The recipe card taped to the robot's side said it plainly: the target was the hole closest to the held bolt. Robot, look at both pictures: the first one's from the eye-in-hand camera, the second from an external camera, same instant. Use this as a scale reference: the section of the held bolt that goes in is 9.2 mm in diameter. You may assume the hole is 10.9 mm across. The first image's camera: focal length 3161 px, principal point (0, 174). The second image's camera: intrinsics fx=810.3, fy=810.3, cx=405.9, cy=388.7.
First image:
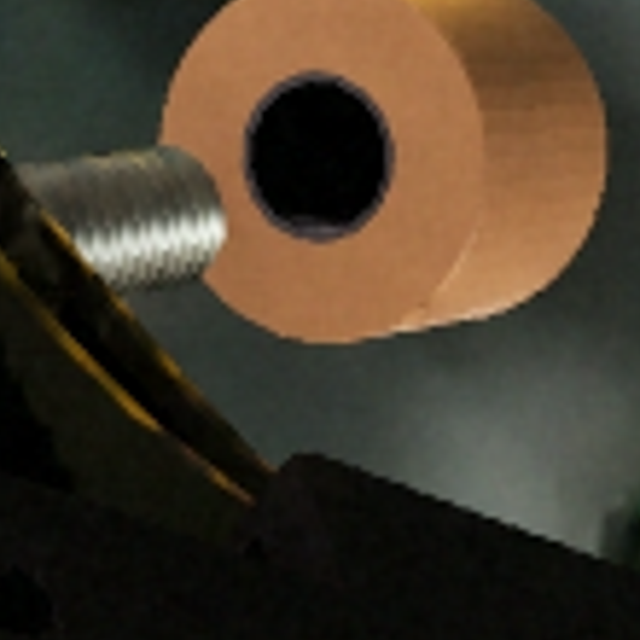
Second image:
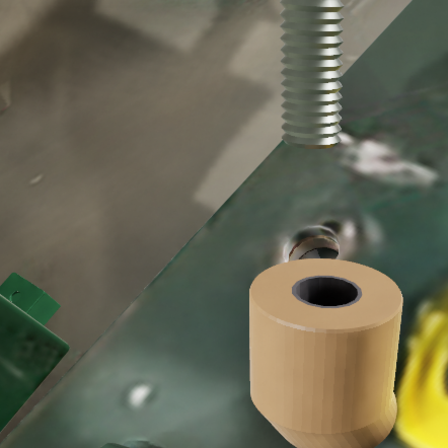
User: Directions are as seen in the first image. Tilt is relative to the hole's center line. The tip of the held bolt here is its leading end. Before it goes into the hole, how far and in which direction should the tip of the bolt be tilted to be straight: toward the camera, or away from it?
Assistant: 5.1° away from the camera

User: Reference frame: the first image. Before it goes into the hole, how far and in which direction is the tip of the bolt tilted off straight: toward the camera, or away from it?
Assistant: 5.1° toward the camera

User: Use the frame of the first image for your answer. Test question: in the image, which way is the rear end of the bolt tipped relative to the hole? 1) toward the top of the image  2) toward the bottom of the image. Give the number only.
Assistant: 2

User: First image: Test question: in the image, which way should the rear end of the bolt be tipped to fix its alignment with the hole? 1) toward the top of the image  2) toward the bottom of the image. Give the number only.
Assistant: 1

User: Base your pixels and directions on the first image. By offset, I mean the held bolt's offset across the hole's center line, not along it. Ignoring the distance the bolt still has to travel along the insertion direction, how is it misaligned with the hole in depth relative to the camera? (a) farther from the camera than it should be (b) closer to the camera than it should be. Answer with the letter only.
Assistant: b

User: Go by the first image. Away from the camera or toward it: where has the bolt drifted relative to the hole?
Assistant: Toward it

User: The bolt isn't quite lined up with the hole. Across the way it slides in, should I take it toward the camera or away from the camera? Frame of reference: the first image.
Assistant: away

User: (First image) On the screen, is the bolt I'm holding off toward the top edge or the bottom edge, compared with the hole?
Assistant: bottom

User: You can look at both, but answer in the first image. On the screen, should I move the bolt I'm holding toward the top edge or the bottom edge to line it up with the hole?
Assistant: top
